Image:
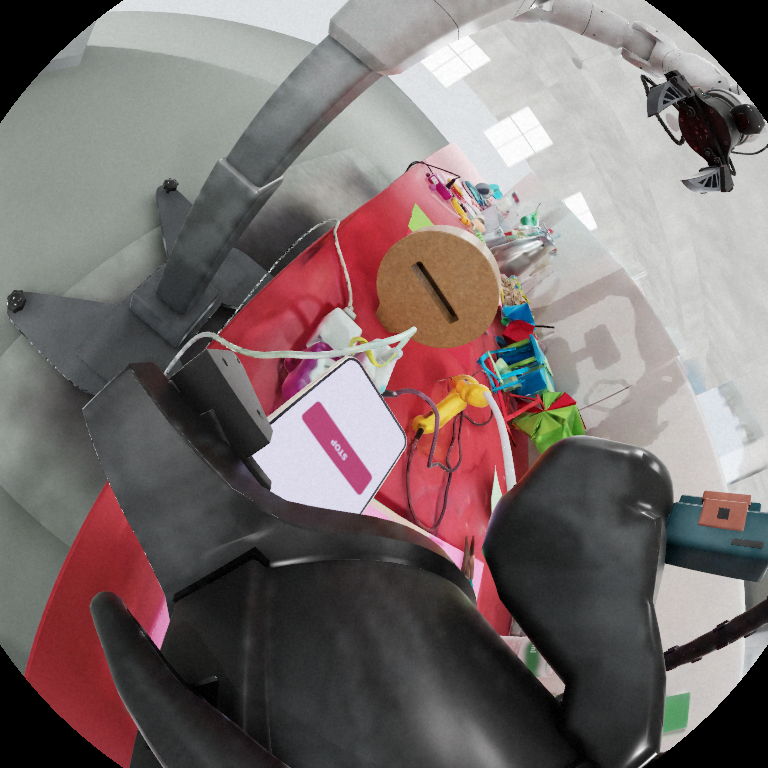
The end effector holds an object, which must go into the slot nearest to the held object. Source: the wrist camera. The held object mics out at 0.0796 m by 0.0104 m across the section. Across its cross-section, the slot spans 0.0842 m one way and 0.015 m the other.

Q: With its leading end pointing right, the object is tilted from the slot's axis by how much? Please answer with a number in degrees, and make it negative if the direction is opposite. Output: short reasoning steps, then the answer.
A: Leading end at (379, 399)
50 mm back along its center line: (342, 440)
If it were straight, that would be at (349, 448)
The difference has a component of 6.9 px left
At about 1.53 px/mm, that's 6.9 / 1.53 = 4.5 mm
Its back end leans asin(4.5 / 50) = 5° that way, so its leading end points right
Answer: 5
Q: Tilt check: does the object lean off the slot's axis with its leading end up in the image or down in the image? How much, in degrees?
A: 6 degrees down
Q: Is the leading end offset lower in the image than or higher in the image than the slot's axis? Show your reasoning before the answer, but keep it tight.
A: Leading end at (379, 399), slot at (435, 293)
Gap along the axis ≈ 184.1 mm
Pushed straight in, it lands at (437, 302)
Its miss has a component of 8.6 px down in the image
Scale that way ≈ 0.78 px/mm
Offset = 8.6 / 0.78 = 11.0 mm
Answer: lower
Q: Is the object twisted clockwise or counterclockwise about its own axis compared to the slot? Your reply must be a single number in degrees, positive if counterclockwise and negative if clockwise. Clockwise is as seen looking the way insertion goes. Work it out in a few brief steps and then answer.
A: Across its leading end, its midline runs from (353, 359) to (402, 436)
Matched to the slot, that would run from (353, 359) to (403, 435)
So it's rolled about 1° clockwise
Answer: -1
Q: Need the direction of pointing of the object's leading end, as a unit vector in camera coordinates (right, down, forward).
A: [0.44, -0.48, 0.76]
